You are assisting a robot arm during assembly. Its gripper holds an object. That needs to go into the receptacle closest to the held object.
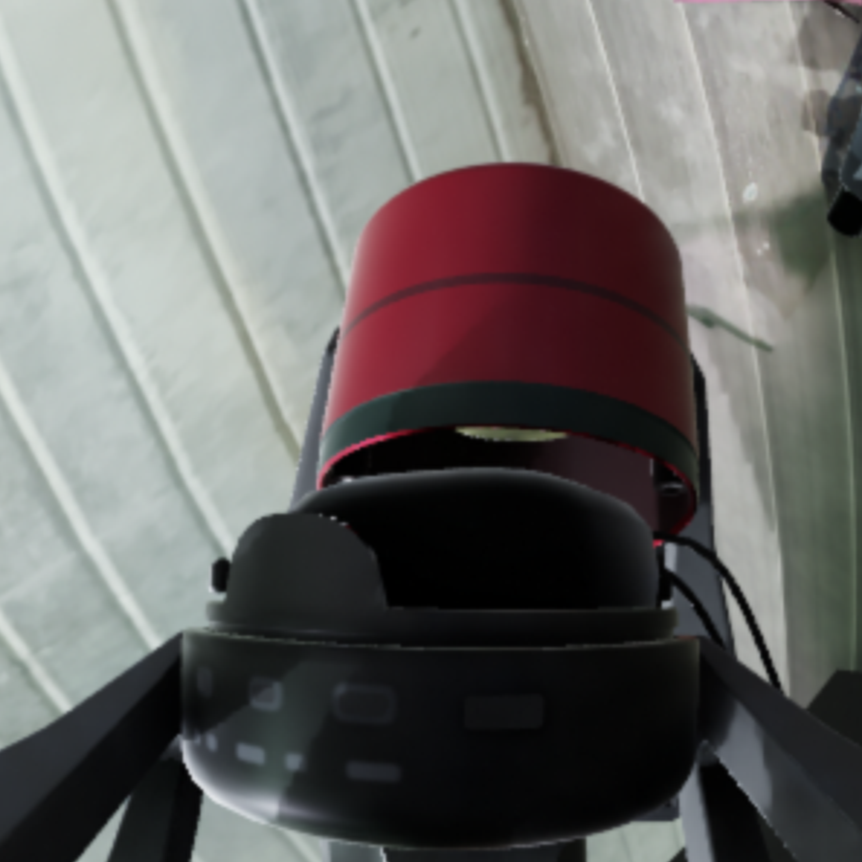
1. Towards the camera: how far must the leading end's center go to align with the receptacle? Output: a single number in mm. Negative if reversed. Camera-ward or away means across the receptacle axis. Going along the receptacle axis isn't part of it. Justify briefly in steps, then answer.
Leading end at x=472, y=482, receptacle at x=506, y=511
Gap along the axis ≈ 7.1 mm
Pushed straight in, it lands at x=475, y=436
Its miss has a component of 72.9 px towards the camera
Scale that way ≈ 2.56 px/mm
Offset = 72.9 / 2.56 = 28.5 mm
So: -28.5
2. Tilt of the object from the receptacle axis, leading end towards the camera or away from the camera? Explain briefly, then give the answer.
If it were straight, the object would be seen about 67° from end-on
It's seen about 81° from end-on
Its rear end leans 81 - 67 = 14° away from the camera, so its leading end points towards the camera
So: towards
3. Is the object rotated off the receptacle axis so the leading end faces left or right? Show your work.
Leading end at x=472, y=482
30 mm back along its center line: x=469, y=703
If it were straight, that would be at x=454, y=701
The difference has a component of 13.9 px right
At about 7.84 px/mm, that's 13.9 / 7.84 = 1.8 mm
Its rear end leans asin(1.8 / 30) = 3° that way, so its leading end points left
So: left
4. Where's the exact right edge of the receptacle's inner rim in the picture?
x=686, y=519
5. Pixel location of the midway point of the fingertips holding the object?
x=442, y=674
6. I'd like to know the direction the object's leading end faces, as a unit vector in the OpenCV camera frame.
[0.02, -0.95, 0.30]
